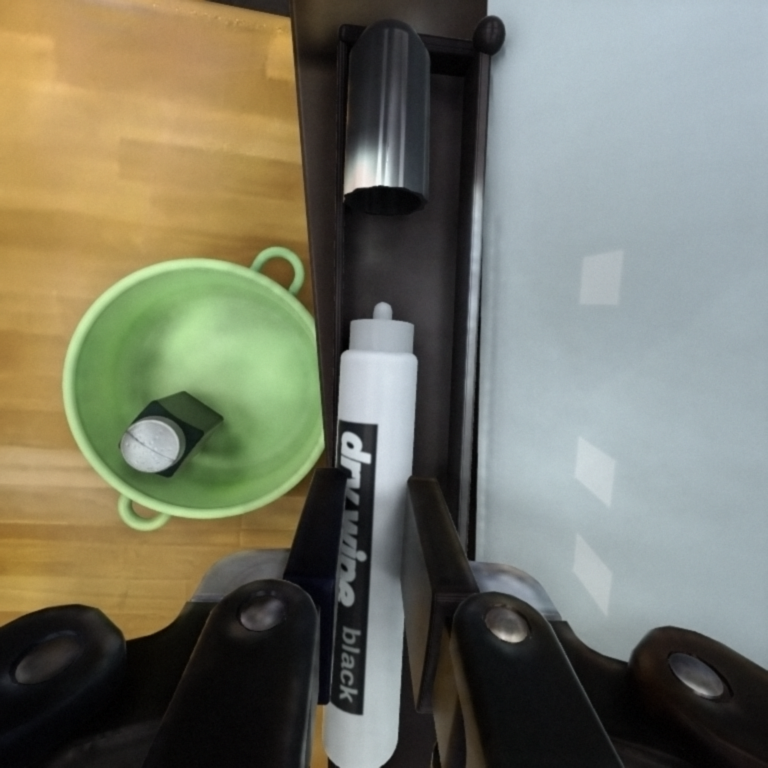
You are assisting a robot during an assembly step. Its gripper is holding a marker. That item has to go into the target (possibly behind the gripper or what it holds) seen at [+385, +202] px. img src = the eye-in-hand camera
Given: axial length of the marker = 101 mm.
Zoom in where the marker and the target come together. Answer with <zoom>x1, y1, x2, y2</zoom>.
<zoom>190, 110, 590, 510</zoom>
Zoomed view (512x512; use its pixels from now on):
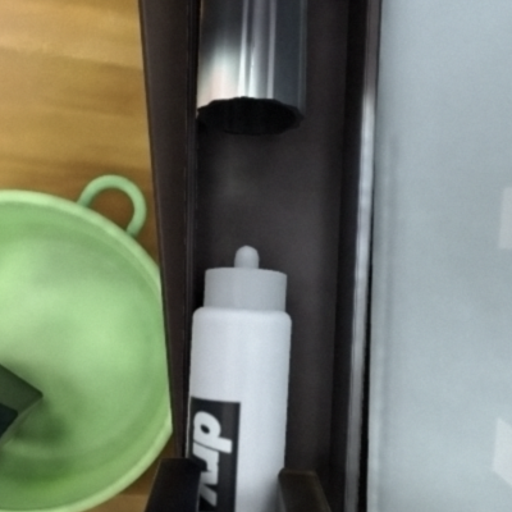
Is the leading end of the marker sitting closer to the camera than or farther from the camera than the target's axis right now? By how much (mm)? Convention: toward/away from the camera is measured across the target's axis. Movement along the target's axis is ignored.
farther, 1.8 mm
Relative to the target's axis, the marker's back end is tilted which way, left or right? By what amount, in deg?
left, 1°
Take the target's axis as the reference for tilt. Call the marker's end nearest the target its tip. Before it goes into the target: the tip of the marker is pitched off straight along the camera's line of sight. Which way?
Away from the lens
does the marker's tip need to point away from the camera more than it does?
no
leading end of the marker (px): x=247, y=245
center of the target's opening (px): x=250, y=118
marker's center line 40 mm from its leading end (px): x=235, y=469
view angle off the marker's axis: 79°
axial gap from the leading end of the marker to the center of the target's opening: 21.2 mm
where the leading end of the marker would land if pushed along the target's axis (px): x=251, y=121
